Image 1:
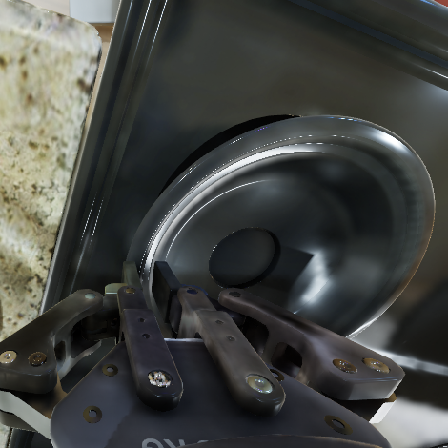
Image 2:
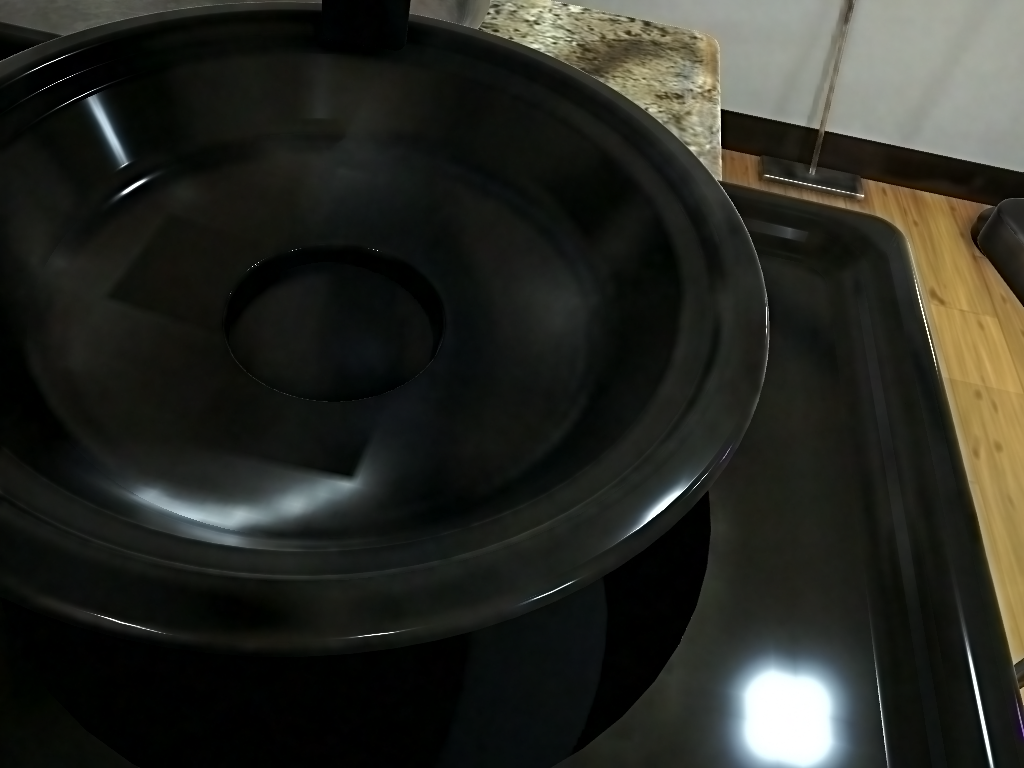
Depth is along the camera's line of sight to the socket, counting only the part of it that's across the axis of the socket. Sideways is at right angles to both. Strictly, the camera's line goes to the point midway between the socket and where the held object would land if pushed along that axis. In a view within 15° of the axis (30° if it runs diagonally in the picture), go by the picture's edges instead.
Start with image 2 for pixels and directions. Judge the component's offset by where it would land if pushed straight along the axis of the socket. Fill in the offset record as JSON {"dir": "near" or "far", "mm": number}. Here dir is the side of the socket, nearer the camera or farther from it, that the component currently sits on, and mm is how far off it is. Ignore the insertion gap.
{"dir": "far", "mm": 15.8}
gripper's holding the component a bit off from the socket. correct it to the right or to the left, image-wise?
to the right
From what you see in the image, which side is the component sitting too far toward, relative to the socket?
The left
